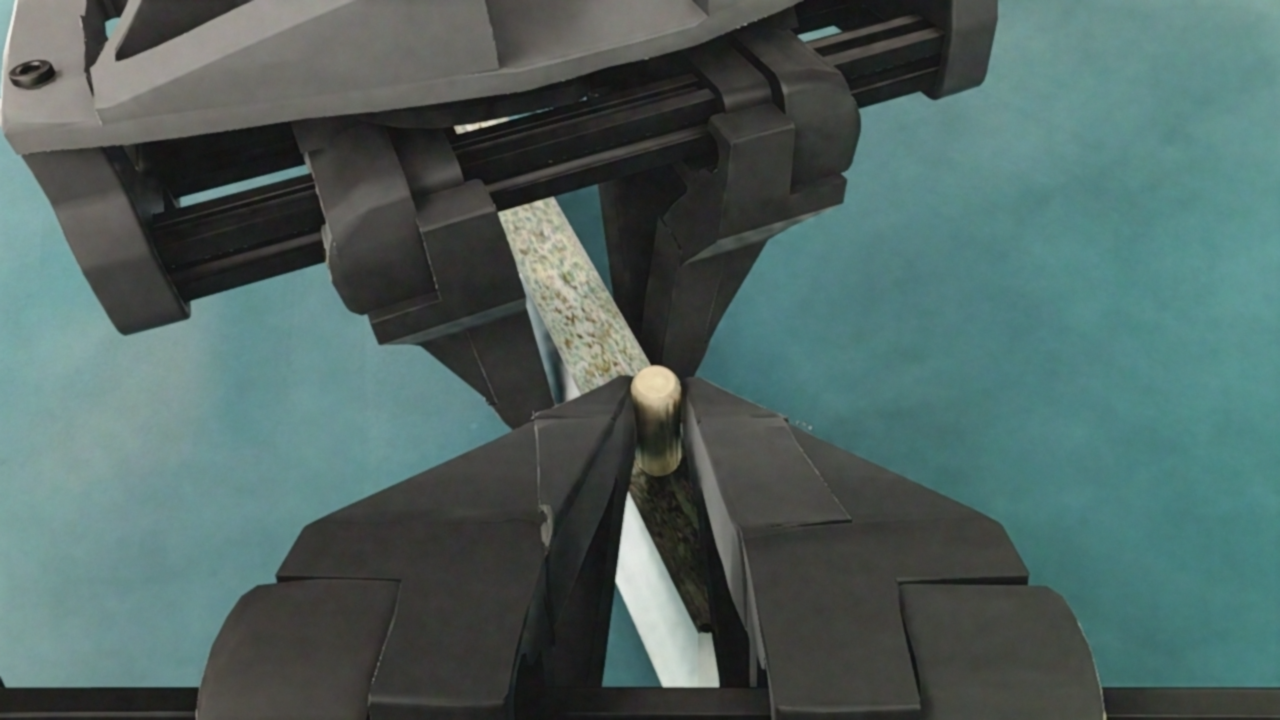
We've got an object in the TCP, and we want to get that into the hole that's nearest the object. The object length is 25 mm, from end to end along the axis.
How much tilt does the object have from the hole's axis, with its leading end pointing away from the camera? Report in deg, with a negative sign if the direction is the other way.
6
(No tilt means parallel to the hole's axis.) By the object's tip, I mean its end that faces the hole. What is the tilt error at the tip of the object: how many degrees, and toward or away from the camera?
6° away from the camera
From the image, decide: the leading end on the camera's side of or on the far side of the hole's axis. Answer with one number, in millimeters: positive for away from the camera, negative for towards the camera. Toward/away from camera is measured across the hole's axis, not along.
-3.1
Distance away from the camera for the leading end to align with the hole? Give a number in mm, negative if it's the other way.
3.1
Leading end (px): [658, 462]
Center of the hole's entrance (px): [658, 457]
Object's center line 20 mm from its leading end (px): [656, 397]
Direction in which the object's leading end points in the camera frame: [0.03, 0.61, 0.79]
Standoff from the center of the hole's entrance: 2.7 mm
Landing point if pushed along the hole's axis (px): [658, 471]
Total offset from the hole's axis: 3.1 mm
